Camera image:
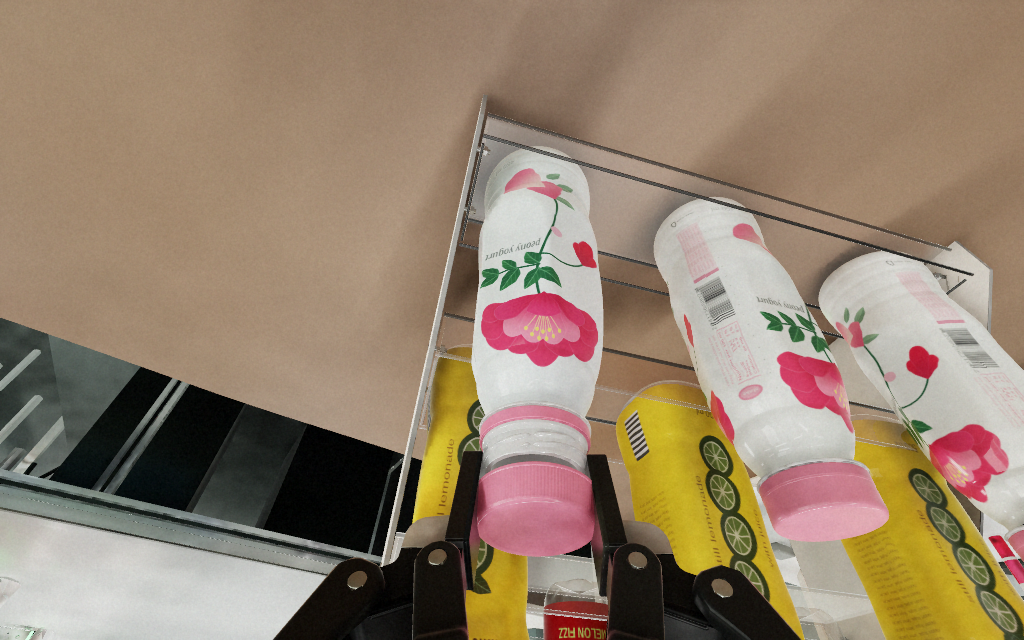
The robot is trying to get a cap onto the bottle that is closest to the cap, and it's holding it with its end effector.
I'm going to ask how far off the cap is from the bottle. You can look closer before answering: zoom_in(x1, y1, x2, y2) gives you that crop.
zoom_in(430, 380, 650, 600)
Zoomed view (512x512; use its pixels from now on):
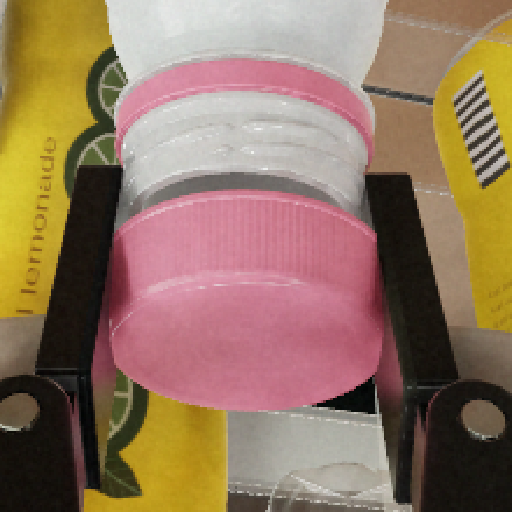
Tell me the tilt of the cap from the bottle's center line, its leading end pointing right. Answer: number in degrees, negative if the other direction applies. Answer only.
-1
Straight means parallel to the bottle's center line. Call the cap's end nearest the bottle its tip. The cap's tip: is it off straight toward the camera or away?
Away, by 6°.
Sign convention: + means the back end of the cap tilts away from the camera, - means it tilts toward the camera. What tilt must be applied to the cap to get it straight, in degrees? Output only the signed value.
+6
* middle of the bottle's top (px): [242, 222]
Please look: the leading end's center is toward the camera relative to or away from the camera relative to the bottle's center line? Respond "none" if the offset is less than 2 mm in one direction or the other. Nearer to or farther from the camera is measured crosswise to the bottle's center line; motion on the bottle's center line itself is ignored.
none
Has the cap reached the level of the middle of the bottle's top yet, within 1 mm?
no
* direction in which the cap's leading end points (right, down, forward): [0.03, -0.63, 0.77]
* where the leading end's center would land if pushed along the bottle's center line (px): [245, 222]
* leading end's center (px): [245, 269]
